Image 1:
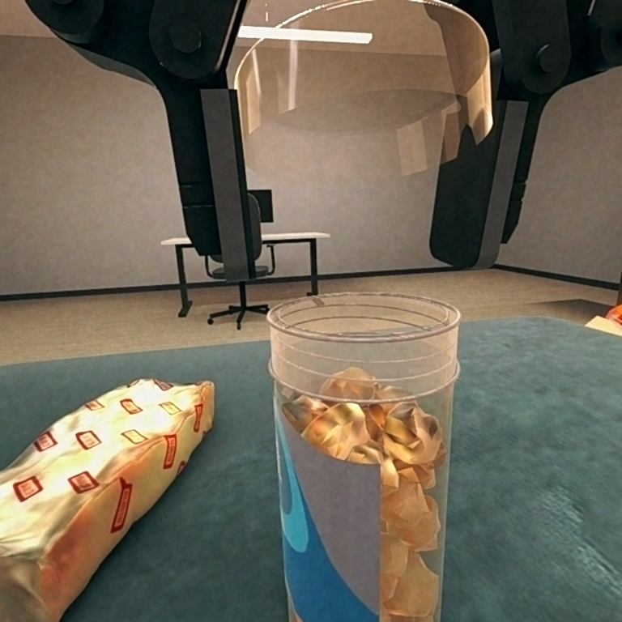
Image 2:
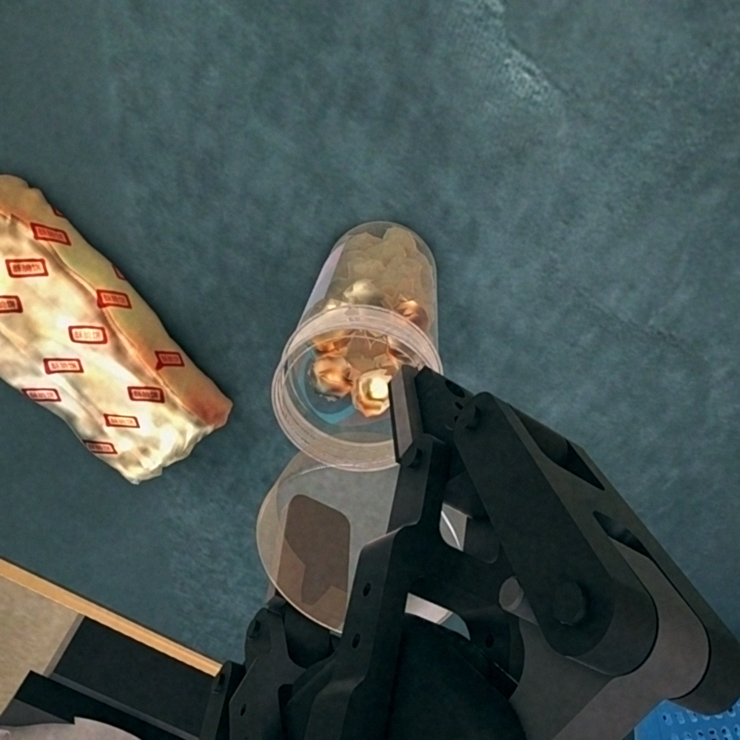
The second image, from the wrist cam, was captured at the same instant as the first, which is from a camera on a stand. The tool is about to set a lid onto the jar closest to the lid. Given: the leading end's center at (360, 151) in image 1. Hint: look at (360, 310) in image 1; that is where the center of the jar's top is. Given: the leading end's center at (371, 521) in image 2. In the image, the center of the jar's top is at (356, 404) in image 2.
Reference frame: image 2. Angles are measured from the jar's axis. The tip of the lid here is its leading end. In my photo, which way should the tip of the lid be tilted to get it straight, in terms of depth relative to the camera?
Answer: Toward the camera
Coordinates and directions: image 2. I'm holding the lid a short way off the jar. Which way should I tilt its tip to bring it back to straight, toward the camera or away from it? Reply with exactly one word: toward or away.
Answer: toward
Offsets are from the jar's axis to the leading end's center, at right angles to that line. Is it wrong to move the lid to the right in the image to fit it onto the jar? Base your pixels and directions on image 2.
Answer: Yes
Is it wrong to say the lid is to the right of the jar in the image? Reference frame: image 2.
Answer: No
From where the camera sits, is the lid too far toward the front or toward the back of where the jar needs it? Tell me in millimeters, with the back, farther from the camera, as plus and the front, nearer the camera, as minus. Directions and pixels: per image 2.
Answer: +9.7 mm
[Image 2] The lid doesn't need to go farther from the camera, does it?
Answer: No, it doesn't.
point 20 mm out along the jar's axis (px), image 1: (360, 239)
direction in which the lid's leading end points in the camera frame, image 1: [0.07, 1.00, 0.06]
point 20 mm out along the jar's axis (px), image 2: (349, 441)
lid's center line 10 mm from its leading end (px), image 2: (362, 545)
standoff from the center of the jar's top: 40.7 mm
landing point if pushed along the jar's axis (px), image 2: (382, 433)
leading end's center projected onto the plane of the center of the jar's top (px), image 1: (361, 322)
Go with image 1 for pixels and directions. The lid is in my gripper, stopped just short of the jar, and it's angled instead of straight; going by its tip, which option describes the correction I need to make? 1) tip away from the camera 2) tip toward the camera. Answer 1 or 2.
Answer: 1
